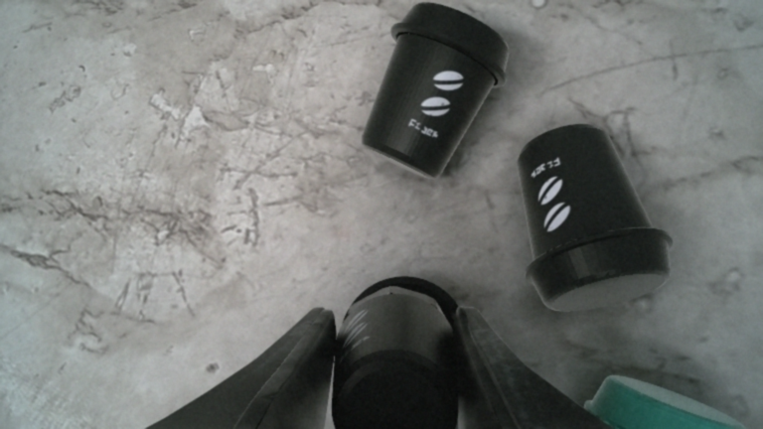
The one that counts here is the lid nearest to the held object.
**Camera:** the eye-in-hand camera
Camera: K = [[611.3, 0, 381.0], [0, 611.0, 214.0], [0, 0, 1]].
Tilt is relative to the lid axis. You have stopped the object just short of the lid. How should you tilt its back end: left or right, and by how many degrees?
Left, 8.7°
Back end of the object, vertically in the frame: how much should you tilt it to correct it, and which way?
22.6°, up
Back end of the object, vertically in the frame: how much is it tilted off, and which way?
22.6°, down
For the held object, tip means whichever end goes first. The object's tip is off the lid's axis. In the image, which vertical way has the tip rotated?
Up
